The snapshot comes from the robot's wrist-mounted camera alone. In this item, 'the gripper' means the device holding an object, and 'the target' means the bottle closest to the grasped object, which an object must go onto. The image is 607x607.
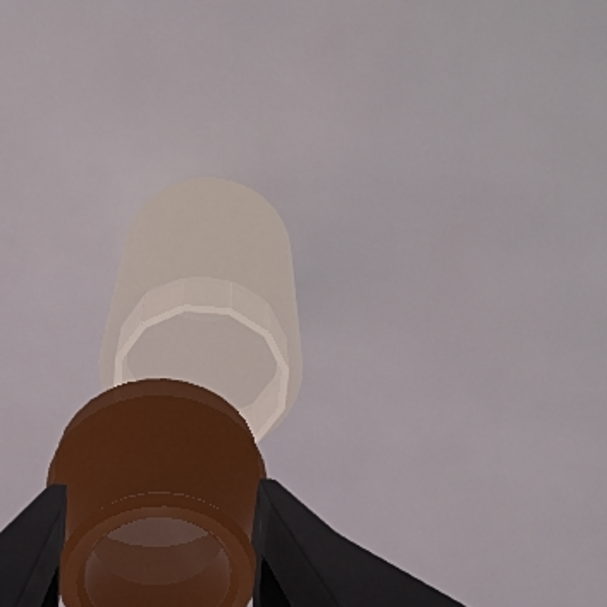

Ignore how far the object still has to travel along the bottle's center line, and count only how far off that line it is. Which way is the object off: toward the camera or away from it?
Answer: Away from the camera, 12.5 mm.

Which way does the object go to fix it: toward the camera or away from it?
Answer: Toward the camera, 12.5 mm.

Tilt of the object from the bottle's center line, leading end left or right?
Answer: Left

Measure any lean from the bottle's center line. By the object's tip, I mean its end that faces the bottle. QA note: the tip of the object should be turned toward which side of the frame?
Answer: Right
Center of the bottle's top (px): (200, 384)
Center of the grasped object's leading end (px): (157, 465)
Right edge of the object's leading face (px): (257, 469)
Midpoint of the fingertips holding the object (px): (160, 512)
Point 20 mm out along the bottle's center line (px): (197, 439)
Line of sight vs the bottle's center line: 30 degrees
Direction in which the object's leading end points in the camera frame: [-0.08, -0.41, 0.91]
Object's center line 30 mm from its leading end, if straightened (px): (146, 566)
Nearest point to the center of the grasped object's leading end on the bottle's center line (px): (198, 412)
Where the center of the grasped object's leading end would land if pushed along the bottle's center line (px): (160, 435)
